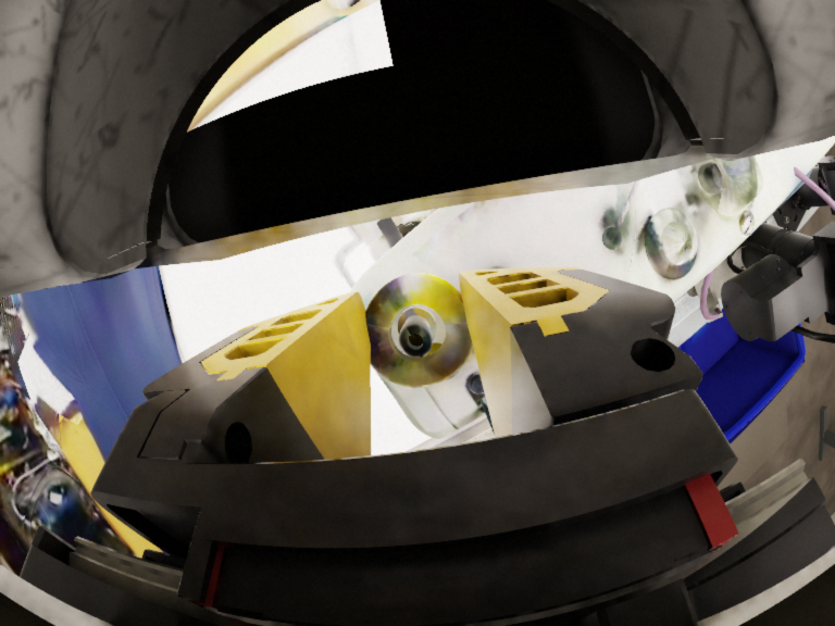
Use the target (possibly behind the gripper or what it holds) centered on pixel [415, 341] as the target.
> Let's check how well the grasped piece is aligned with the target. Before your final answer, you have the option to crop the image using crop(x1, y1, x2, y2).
crop(360, 250, 520, 410)
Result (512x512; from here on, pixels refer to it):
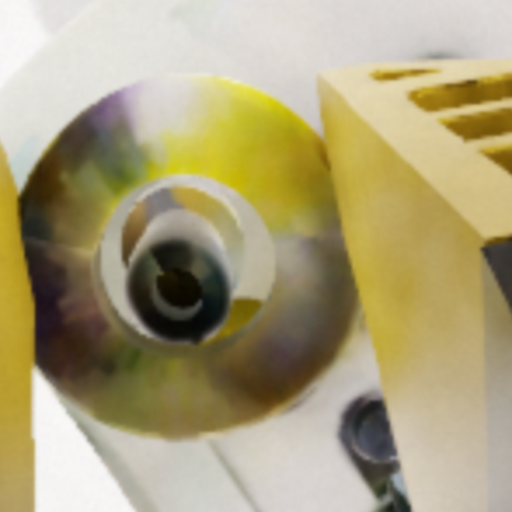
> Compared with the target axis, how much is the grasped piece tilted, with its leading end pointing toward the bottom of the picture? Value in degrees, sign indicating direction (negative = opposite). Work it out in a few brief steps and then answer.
Leading end at [183, 256]
10 mm back along its center line: [177, 279]
If it were straight, that would be at [180, 276]
The difference has a component of 3.0 px toward the bottom of the picture
At about 10.6 px/mm, that's 3.0 / 10.6 = 0.3 mm
Its back end leans asin(0.3 / 10) = 2° that way, so its leading end points toward the top of the picture
Answer: -2
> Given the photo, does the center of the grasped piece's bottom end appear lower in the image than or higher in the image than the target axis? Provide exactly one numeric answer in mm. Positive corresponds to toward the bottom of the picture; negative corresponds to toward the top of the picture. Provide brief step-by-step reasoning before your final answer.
Leading end at [183, 256], target at [178, 294]
Gap along the axis ≈ 1.9 mm
Pushed straight on, it lands at [183, 253]
Its miss has a component of 41.2 px toward the top of the picture
Scale that way ≈ 9.54 px/mm
Offset = 41.2 / 9.54 = 4.3 mm
Answer: -4.3
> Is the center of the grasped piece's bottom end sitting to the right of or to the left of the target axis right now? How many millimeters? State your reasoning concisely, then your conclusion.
Leading end at [183, 256], target at [178, 294]
Gap along the axis ≈ 1.9 mm
Pushed straight on, it lands at [183, 253]
Its miss has a component of 5.4 px to the right
Scale that way ≈ 9.73 px/mm
Offset = 5.4 / 9.73 = 0.6 mm
Answer: right, 0.6 mm
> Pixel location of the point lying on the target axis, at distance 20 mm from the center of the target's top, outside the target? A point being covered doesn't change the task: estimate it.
[170, 343]
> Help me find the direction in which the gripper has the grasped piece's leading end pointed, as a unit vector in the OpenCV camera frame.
[0.05, -0.16, 0.99]
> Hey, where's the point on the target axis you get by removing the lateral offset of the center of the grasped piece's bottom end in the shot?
[177, 298]
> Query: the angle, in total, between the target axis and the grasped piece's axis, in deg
2°
